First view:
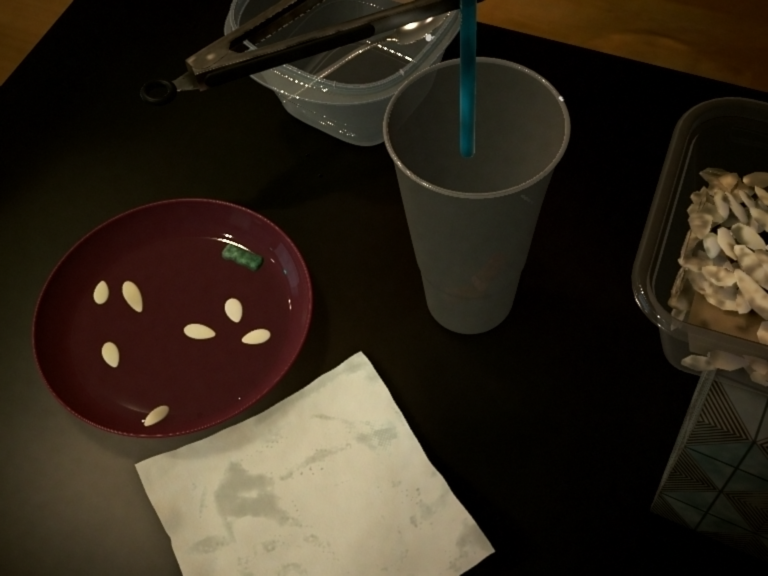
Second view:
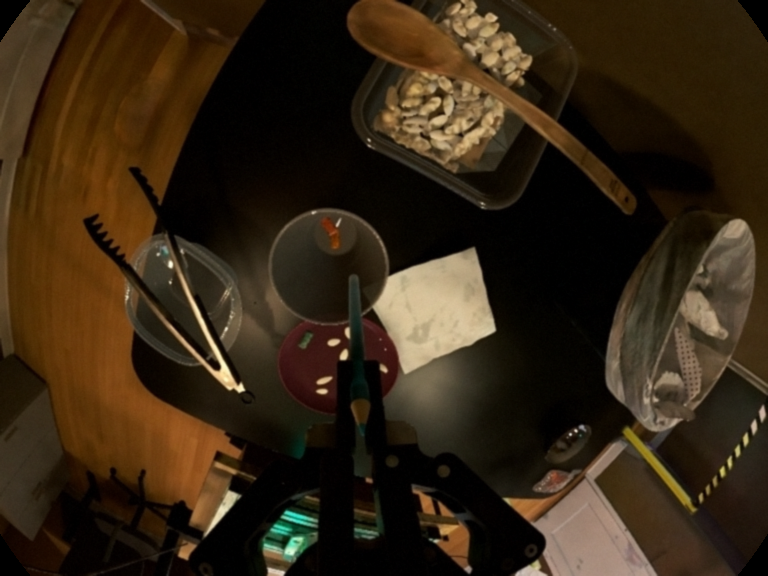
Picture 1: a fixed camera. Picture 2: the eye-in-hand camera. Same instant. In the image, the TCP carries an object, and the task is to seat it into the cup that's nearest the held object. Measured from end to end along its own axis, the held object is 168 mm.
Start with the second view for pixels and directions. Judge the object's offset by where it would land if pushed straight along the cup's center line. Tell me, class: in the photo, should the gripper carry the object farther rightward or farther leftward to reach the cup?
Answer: It should carry it farther leftward.
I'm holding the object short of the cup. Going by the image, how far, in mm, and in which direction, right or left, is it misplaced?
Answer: 21.1 mm, right
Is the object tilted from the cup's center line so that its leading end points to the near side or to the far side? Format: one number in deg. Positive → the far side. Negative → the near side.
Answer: -1
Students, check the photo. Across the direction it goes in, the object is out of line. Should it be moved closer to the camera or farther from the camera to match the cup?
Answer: Closer
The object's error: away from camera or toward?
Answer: Away from the camera.
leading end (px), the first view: [467, 153]
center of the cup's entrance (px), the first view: [476, 123]
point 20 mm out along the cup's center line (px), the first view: [477, 96]
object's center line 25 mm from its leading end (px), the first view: [467, 119]
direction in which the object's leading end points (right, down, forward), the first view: [0.07, 0.55, 0.83]
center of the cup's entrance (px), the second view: [328, 270]
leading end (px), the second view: [353, 278]
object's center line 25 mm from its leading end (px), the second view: [354, 288]
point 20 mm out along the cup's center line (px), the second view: [326, 277]
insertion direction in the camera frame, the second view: [-0.11, -0.33, 0.94]
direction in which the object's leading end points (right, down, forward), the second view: [-0.10, -0.34, 0.94]
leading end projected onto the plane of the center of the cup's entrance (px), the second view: [353, 278]
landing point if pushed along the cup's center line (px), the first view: [467, 153]
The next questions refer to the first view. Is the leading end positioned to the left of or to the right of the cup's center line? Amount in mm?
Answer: 4.1 mm left
